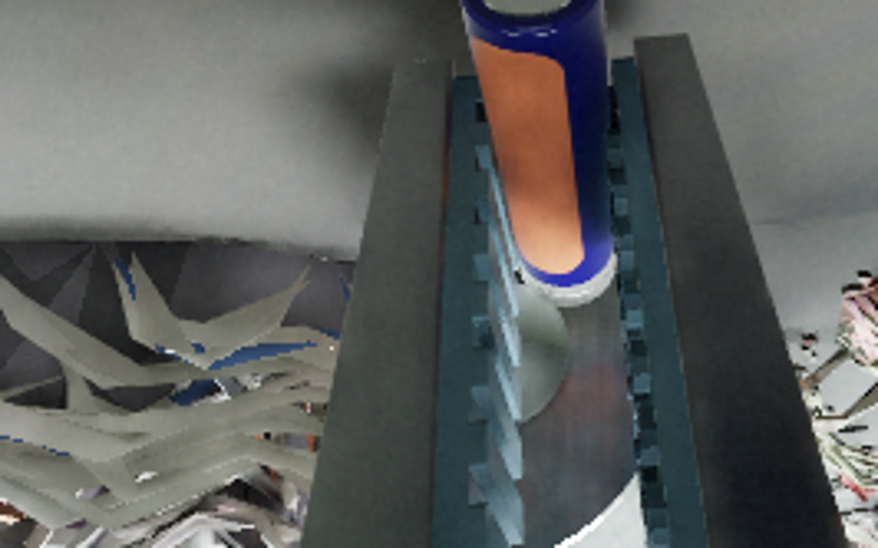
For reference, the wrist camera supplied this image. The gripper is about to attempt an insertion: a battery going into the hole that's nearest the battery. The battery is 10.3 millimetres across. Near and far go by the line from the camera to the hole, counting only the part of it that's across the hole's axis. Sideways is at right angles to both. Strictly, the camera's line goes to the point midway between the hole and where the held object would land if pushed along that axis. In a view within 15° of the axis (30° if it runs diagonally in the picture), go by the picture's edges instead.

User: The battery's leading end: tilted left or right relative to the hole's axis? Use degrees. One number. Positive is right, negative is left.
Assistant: -5
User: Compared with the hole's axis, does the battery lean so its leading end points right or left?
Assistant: left
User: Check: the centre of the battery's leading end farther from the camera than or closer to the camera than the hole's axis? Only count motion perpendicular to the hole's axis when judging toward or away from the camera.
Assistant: farther
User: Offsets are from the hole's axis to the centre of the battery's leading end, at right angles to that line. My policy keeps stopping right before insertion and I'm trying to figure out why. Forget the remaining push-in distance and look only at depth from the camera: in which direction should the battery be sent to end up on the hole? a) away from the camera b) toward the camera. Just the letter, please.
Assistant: b
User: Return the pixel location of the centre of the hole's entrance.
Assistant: (502, 351)
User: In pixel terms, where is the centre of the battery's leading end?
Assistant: (569, 263)
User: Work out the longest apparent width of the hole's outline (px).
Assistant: 148
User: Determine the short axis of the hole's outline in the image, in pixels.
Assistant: 128
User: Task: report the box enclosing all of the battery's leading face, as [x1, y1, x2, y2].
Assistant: [521, 219, 616, 312]
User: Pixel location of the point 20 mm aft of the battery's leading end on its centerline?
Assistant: (555, 161)
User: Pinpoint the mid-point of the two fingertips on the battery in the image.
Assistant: (555, 155)
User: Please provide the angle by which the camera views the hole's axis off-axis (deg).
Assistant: 21
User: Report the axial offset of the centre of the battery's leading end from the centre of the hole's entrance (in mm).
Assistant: 1.0
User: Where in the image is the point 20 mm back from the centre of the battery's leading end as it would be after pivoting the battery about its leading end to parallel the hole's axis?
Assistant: (537, 173)
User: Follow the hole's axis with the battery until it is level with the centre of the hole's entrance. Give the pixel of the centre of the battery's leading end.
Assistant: (570, 267)
